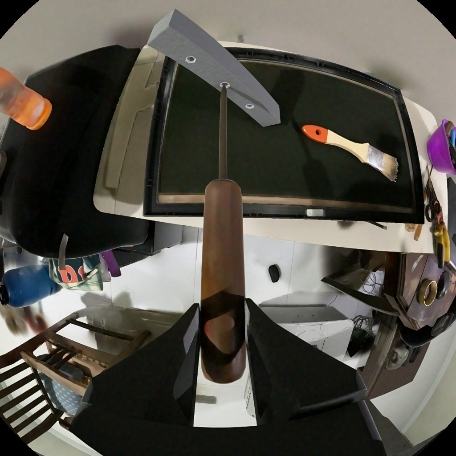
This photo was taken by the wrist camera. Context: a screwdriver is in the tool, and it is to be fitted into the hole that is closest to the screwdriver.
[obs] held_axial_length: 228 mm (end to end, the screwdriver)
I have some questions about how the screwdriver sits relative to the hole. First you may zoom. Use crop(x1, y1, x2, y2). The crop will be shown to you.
crop(170, 50, 270, 150)
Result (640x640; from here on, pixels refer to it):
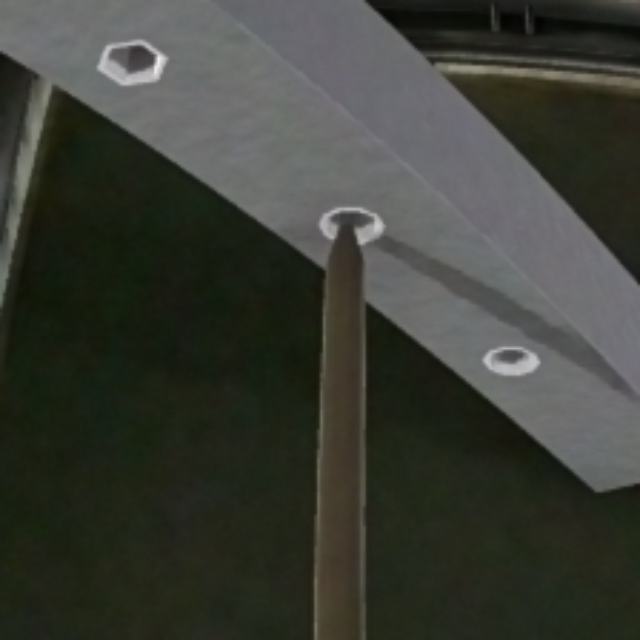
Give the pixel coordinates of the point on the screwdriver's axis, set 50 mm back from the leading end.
[342, 457]
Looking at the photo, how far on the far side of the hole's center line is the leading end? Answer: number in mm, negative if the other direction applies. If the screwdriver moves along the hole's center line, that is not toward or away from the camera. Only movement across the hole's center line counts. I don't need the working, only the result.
-1.5
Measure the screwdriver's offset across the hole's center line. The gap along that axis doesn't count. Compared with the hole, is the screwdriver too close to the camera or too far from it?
Too close
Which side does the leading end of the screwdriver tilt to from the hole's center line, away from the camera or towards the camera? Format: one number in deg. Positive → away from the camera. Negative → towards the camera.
15.2
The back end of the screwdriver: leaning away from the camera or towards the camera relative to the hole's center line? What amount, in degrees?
Towards, 15.2°
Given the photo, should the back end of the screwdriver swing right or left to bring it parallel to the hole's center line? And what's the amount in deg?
Left, 0.8°
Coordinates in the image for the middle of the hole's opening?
[351, 226]
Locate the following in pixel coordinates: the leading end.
[346, 229]
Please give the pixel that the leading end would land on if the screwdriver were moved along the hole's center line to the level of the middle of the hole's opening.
[346, 219]
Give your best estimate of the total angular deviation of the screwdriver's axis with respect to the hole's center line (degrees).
15.2°
